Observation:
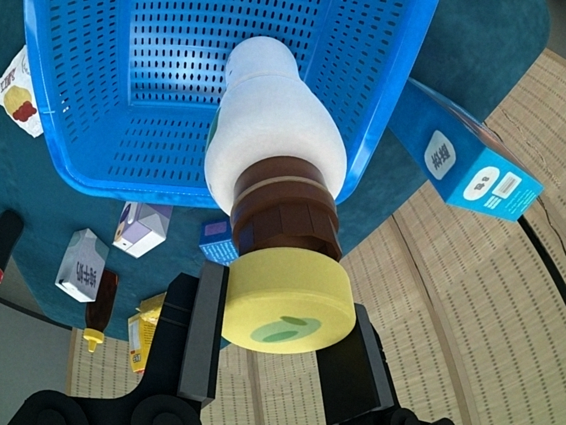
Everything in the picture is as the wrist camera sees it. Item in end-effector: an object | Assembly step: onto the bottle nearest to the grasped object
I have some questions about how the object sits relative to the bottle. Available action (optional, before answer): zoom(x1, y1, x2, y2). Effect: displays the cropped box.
zoom(170, 160, 420, 410)
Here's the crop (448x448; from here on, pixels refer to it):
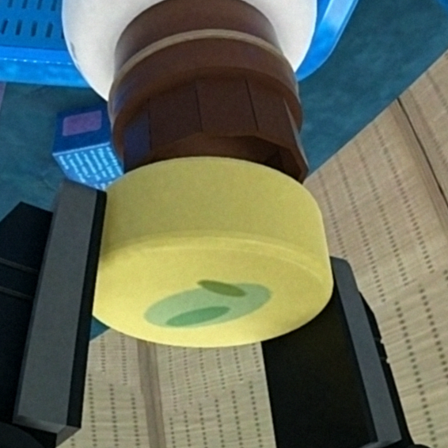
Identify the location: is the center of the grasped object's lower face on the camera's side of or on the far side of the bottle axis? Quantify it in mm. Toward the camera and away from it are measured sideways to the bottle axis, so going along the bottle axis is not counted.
camera's side, 0.4 mm
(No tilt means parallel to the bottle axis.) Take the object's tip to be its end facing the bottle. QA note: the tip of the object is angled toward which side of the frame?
Right
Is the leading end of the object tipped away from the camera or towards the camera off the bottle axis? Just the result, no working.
away
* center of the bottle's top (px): (216, 188)
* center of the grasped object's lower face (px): (204, 230)
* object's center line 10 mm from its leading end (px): (204, 281)
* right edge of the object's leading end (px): (320, 221)
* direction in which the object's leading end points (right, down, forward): [0.00, -0.65, 0.76]
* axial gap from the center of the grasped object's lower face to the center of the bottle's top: 8.3 mm
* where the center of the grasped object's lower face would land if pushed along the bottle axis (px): (199, 189)
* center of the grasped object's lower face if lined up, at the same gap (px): (223, 228)
